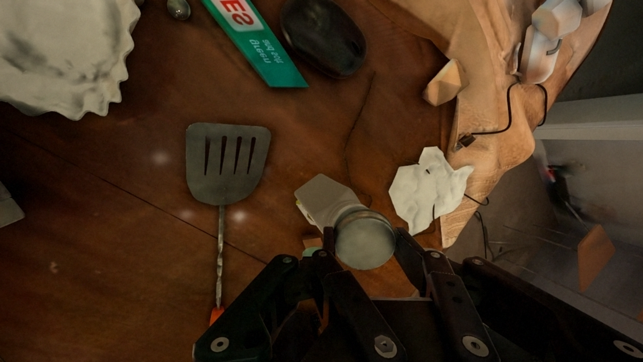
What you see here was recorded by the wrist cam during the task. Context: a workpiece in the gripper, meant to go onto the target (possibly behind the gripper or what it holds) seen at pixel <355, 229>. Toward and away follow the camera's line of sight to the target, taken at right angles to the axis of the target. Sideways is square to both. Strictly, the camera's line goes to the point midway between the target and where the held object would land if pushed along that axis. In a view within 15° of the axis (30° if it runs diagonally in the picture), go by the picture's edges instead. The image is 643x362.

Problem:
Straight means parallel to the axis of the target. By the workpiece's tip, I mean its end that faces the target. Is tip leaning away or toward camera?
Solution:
away

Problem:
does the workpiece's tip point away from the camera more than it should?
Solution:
yes

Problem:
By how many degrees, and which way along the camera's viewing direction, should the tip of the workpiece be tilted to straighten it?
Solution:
10° toward the camera

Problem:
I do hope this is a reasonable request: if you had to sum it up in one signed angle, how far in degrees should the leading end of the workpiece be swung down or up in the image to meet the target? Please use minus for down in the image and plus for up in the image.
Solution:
-19°

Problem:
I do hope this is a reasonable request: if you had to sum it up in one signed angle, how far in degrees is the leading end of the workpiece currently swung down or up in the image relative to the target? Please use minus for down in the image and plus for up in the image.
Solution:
+19°

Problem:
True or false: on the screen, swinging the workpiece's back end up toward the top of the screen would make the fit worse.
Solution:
False
